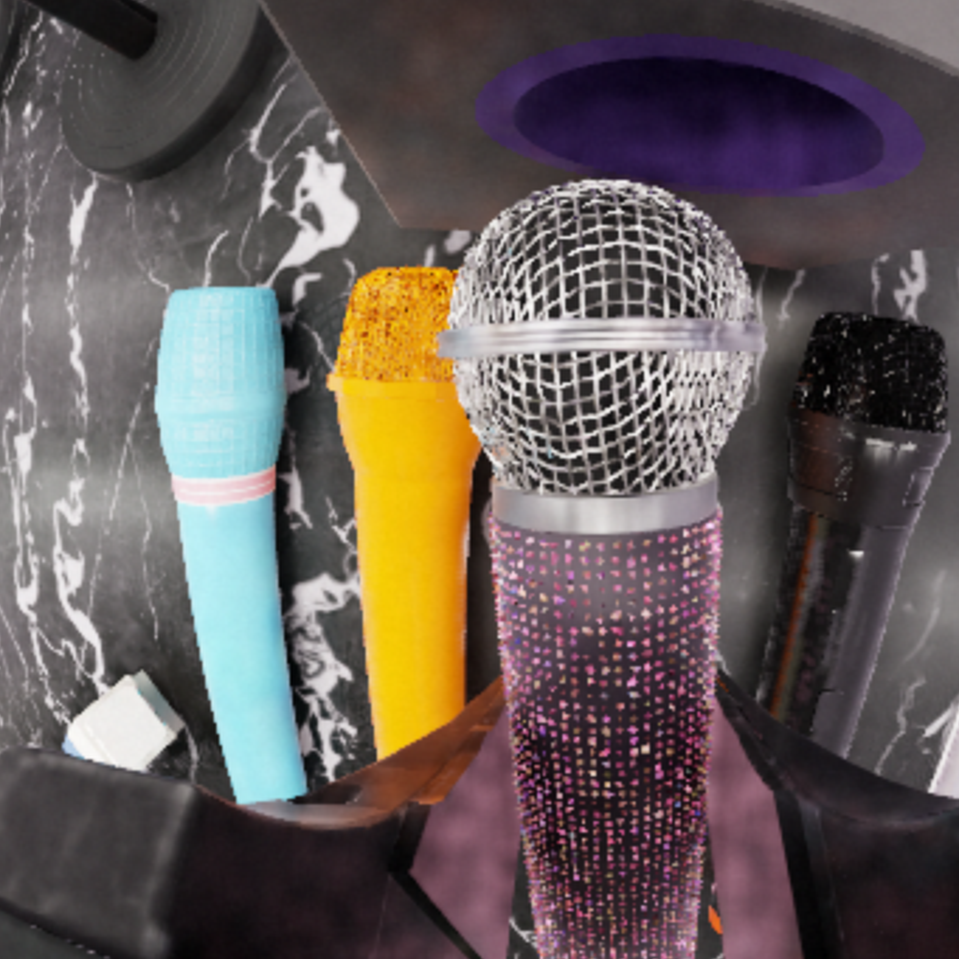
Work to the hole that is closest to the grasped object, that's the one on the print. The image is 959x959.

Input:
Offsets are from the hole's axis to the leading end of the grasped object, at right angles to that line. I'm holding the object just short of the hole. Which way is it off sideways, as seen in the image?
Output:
Left.
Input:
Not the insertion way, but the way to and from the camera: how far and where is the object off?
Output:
9.7 mm too far from the camera
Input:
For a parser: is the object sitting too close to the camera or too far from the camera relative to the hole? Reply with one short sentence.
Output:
It is too far from the camera.
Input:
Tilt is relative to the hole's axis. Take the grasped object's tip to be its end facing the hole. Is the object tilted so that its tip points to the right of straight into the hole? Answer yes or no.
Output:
no
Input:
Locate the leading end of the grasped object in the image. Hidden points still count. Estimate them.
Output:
(599, 184)
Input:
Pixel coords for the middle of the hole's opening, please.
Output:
(698, 137)
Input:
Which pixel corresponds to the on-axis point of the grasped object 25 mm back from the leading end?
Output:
(601, 334)
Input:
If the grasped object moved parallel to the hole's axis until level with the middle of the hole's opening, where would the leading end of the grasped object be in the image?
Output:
(602, 148)
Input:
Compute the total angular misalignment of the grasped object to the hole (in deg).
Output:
6
